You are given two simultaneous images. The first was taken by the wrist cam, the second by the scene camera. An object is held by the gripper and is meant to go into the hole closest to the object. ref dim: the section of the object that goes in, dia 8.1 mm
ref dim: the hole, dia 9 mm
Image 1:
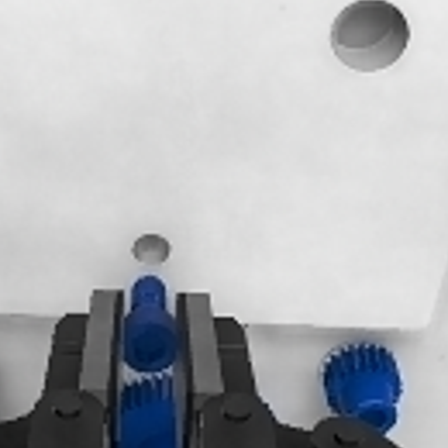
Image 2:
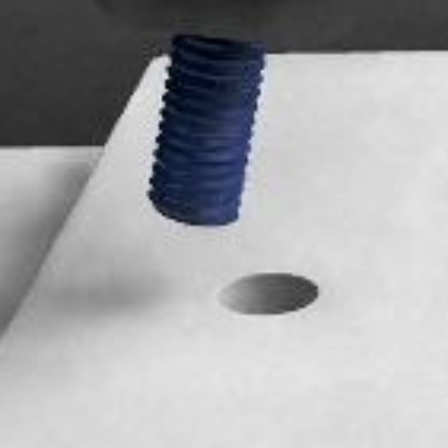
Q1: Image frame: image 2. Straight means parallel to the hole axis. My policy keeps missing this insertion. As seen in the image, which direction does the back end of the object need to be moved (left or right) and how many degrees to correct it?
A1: Left, 12 degrees
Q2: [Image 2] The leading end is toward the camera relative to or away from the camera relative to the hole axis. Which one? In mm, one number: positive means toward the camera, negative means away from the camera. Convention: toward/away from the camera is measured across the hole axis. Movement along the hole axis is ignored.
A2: -1.0
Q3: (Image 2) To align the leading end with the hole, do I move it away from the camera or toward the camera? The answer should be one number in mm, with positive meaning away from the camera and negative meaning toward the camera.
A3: -1.0
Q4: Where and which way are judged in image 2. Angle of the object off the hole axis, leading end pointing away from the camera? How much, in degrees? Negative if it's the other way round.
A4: 3
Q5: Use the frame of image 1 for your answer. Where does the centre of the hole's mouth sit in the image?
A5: (151, 250)
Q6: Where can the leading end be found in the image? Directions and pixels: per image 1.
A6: (149, 291)
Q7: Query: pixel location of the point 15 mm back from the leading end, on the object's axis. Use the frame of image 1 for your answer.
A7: (149, 319)
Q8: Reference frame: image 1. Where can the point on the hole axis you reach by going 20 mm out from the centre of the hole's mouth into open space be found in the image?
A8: (149, 302)
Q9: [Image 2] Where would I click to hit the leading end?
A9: (192, 207)
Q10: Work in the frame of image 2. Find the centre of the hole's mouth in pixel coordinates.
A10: (266, 292)
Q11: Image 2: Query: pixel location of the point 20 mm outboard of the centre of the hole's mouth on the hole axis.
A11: (254, 77)
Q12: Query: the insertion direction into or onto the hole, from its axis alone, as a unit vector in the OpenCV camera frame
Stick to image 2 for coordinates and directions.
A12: [0.03, 0.90, 0.43]
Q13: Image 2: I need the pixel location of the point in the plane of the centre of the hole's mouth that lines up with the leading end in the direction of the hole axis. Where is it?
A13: (199, 292)
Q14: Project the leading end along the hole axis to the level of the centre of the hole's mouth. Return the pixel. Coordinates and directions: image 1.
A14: (150, 270)
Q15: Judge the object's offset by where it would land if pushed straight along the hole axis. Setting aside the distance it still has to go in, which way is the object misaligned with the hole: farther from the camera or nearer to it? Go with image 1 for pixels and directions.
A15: Farther
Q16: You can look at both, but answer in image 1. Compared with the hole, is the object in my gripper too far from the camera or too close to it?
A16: It's too far from the camera.
